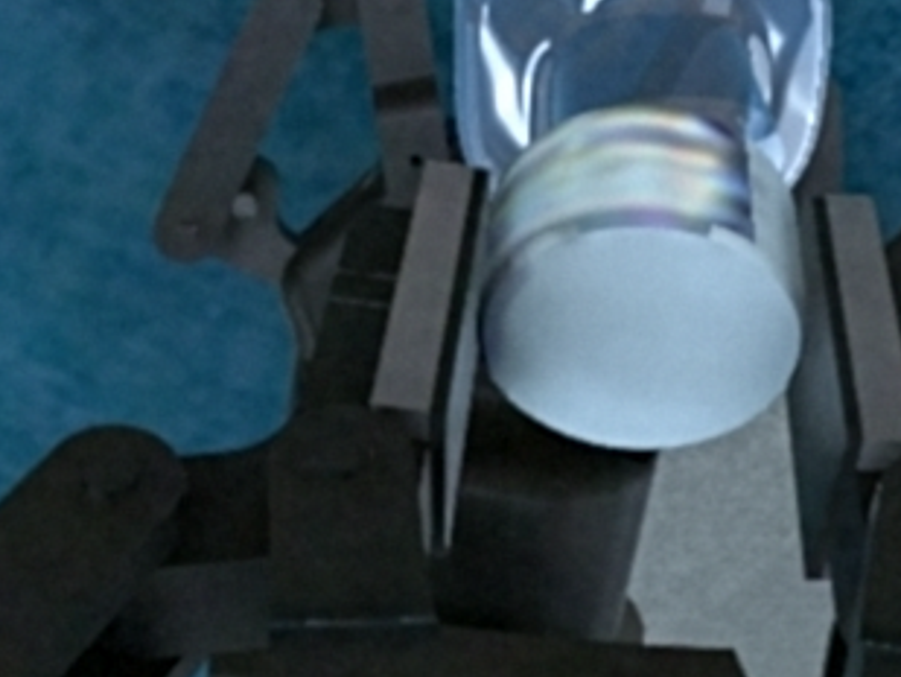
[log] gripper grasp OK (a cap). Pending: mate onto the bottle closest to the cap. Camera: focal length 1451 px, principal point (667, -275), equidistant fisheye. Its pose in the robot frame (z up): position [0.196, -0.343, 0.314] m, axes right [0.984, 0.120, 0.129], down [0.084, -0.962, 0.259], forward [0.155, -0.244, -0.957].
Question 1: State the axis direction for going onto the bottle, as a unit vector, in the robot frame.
[0.00, 0.00, -1.00]

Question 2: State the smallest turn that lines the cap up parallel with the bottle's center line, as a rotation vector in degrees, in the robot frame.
[-7, 6, 0]

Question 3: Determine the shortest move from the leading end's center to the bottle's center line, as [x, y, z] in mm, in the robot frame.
[4.2, 0.8, 0.0]

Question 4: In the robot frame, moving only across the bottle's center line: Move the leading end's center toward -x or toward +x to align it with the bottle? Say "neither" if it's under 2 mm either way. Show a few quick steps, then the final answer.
Move to the right ≈ 4.2 mm, along [0.96, 0.29, 0.00]
Move away from the viewer ≈ 0.5 mm, along [0.29, -0.96, 0.00]
x: 4.2 × 0.96 + 0.5 × 0.29 = 4.2 mm
Answer: +x

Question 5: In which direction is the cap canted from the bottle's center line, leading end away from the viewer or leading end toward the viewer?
Toward

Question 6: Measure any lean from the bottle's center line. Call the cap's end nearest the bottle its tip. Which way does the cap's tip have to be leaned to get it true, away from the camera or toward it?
Away

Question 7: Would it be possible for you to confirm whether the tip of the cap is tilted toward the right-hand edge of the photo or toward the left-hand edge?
It is tilted toward the right-hand edge.

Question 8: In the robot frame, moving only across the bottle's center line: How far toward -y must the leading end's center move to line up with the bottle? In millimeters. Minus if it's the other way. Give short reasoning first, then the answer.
Move to the right ≈ 4.2 mm, along [0.96, 0.29, 0.00]
Move away from the viewer ≈ 0.5 mm, along [0.29, -0.96, 0.00]
y: 4.2 × 0.29 + 0.5 × -0.96 = 0.7 mm
Answer: -0.7

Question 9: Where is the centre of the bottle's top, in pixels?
(674, 197)

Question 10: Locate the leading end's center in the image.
(643, 229)

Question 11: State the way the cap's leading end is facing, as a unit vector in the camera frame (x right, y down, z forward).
[-0.01, -0.37, 0.93]

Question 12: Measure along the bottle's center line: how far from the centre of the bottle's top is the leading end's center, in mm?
5.6 mm

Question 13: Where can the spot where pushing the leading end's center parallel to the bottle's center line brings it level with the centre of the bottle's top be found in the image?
(637, 201)
